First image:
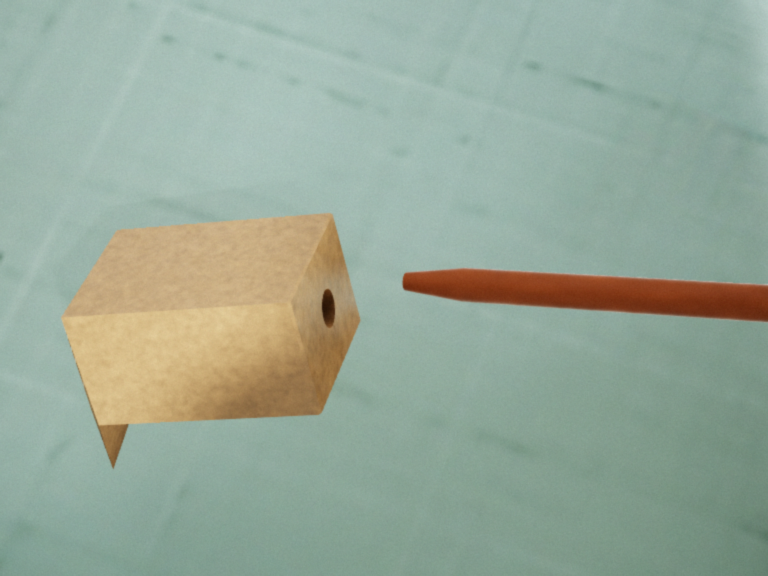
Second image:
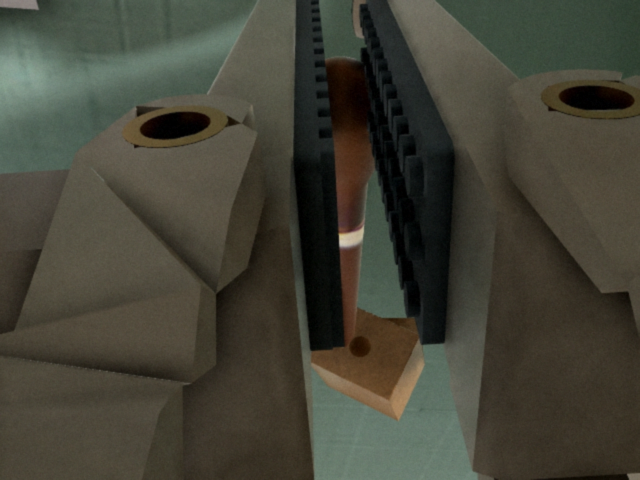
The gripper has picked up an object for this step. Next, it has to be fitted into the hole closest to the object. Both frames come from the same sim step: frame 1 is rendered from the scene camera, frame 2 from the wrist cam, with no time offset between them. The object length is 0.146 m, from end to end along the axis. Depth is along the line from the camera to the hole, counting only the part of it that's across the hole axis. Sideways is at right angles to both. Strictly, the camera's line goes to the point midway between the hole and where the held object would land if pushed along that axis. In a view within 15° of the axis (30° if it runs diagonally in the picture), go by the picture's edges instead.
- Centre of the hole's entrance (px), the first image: (328, 308)
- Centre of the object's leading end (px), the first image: (405, 281)
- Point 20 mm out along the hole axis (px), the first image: (426, 302)
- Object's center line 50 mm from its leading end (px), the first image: (657, 294)
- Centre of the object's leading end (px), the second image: (344, 342)
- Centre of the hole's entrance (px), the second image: (360, 346)
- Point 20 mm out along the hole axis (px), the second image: (352, 331)
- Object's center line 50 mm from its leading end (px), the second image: (343, 295)
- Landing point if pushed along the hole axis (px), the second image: (350, 353)
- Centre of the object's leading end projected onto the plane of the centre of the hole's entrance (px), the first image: (326, 286)
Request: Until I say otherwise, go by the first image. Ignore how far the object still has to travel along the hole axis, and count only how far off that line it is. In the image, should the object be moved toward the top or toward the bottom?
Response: Bottom
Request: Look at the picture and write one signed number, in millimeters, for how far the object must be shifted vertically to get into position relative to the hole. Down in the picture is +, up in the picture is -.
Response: +4 mm
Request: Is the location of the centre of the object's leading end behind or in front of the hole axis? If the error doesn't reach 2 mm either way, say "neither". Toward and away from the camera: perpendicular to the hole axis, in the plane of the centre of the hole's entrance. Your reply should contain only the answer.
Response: neither
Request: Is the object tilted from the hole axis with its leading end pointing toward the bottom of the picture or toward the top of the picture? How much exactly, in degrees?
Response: Up, 6.4 degrees
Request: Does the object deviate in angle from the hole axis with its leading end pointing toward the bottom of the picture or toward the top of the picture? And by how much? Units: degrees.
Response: Up, 6.4 degrees
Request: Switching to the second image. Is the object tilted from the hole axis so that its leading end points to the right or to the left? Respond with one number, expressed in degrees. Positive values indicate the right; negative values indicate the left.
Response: -6.8
